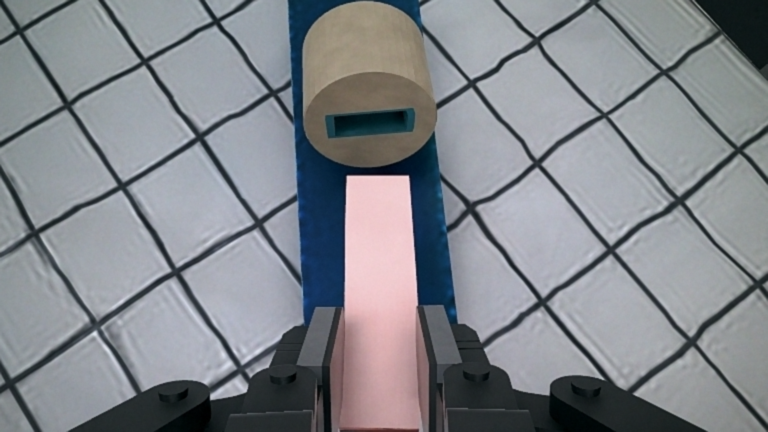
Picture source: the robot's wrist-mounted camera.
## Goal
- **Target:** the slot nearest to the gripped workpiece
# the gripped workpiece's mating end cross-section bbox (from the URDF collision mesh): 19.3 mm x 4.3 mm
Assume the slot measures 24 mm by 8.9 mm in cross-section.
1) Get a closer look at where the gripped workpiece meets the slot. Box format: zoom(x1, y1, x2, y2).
zoom(210, 10, 570, 370)
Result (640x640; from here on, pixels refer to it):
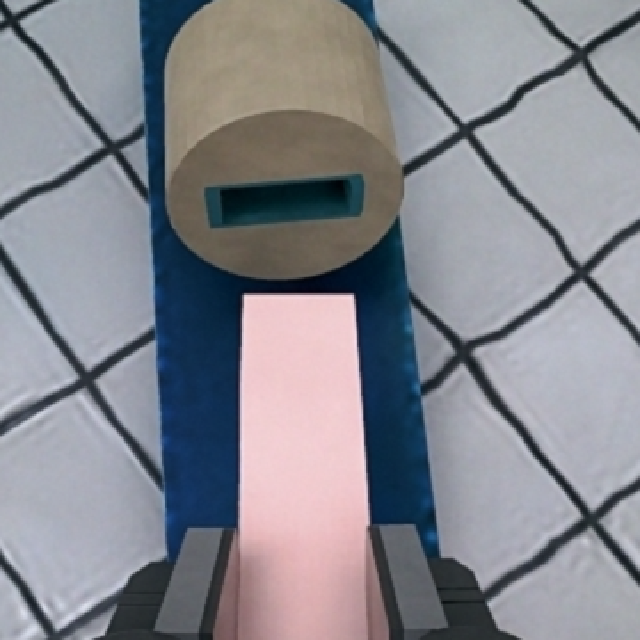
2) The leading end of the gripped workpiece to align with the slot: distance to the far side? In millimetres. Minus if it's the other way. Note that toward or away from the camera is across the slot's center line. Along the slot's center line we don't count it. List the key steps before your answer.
Leading end at [299, 299], slot at [285, 201]
Gap along the axis ≈ 21.3 mm
Pushed straight in, it lands at [289, 210]
Its miss has a component of 8.9 px to the far side
Scale that way ≈ 3.94 px/mm
Offset = 8.9 / 3.94 = 2.3 mm
=> -2.3
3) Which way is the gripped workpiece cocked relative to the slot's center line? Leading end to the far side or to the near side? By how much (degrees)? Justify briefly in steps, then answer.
If it were straight, the gripped workpiece would be seen about 50° from end-on
It's seen about 56° from end-on
Its rear end leans 56 - 50 = 6° to the far side, so its leading end points to the near side
=> 6° to the near side
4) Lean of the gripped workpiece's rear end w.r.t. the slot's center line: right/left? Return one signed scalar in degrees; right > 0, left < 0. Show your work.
Leading end at [299, 299]
50 mm back along its center line: [302, 580]
If it were straight, that would be at [326, 564]
The difference has a component of 26.4 px left
At about 6.87 px/mm, that's 26.4 / 6.87 = 3.8 mm
Its rear end leans asin(3.8 / 50) = 4° that way, so its leading end points right
=> -4
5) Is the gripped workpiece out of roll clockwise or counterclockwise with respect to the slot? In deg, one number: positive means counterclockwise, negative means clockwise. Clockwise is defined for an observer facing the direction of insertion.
-1
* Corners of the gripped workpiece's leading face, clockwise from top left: [243, 294], [354, 292], [353, 304], [244, 306]
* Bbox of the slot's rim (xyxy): [217, 178, 351, 224]
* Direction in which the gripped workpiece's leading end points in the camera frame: [-0.01, -0.86, 0.51]
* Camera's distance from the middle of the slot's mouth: 20.1 cm
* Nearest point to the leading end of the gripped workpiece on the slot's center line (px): [295, 291]
